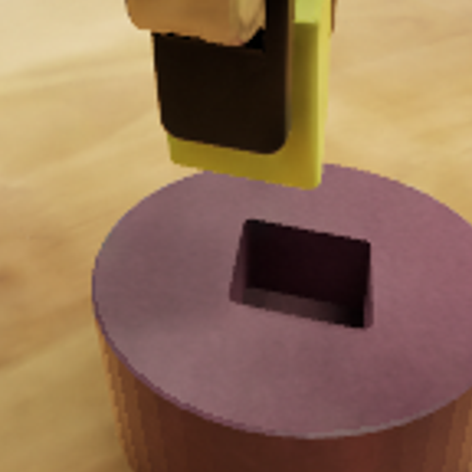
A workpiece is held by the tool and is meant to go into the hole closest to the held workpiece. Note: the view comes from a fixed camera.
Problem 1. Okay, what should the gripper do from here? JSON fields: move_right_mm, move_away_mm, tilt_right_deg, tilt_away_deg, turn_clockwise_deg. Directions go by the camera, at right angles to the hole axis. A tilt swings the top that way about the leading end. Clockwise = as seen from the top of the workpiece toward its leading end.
{"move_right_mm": 11.6, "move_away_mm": 2.1, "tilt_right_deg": 4, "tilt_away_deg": 10, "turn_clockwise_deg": 0}
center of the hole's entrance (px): (303, 270)
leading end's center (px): (252, 129)
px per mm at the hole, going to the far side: 2.9
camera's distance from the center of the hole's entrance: 18.2 cm
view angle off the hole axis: 51°

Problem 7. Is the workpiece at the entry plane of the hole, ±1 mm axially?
no
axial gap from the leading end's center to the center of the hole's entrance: 34.8 mm
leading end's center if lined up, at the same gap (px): (312, 128)
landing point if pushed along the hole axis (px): (249, 274)
